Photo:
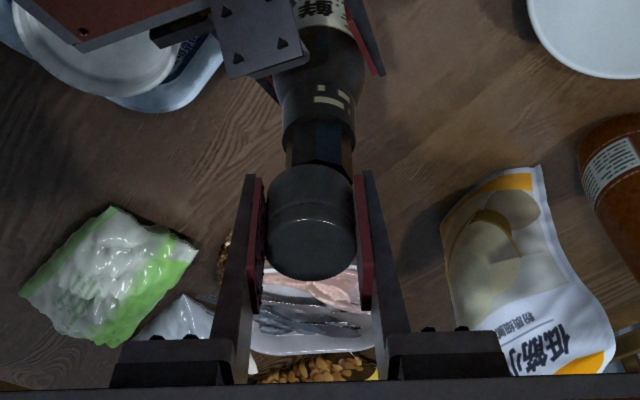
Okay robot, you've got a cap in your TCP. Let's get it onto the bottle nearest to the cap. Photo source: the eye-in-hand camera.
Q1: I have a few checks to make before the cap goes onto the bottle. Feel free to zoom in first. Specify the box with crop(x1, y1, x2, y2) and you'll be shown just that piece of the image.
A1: crop(240, 90, 440, 290)
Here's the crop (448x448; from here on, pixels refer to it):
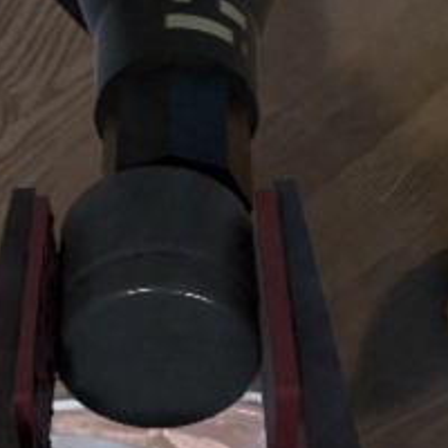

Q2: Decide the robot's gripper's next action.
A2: Tilt the cap's rear end 7° away from the camera, pivoting on its leading end. Shift the cap 2.9 mm right and 2.9 mm away from the camera. Then guide it straight on.

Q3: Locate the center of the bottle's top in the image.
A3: [175, 212]

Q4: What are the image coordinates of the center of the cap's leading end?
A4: [157, 244]

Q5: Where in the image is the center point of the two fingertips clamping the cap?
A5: [157, 243]

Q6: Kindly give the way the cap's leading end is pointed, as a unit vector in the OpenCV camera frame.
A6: [-0.02, -0.64, 0.76]

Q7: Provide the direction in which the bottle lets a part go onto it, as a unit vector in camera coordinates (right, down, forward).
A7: [0.00, -0.73, 0.69]

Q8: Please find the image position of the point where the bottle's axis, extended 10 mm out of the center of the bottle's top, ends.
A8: [175, 256]

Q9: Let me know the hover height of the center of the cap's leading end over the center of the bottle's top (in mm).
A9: 10.2 mm

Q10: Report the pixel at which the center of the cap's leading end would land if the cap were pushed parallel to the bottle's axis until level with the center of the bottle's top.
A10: [158, 199]
